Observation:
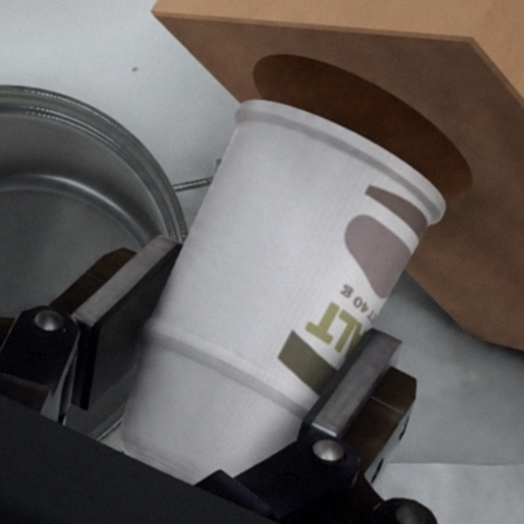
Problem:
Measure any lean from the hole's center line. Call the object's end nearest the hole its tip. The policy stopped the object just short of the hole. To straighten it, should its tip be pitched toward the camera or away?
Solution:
Its tip should be pitched away from the camera.
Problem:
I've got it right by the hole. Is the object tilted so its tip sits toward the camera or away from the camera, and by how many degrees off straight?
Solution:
Tip toward the camera, 6.0°
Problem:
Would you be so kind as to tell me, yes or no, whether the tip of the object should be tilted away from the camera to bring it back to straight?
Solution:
Yes
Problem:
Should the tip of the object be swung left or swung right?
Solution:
It should be swung right.
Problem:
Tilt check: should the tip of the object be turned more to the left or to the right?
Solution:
right
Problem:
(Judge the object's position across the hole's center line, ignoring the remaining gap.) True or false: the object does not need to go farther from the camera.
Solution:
True
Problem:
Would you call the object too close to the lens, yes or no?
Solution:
No
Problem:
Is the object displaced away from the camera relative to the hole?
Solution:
Yes
